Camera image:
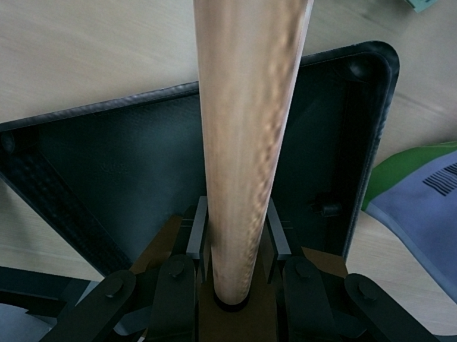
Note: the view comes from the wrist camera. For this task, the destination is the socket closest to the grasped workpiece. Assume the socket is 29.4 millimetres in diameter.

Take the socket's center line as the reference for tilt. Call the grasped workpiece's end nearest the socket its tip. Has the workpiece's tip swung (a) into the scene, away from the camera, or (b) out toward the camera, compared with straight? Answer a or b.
a

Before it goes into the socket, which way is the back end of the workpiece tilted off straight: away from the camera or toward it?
The back end is tilted 5° toward the camera.

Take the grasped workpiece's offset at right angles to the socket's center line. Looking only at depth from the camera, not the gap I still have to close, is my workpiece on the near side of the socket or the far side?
It's on the far side.
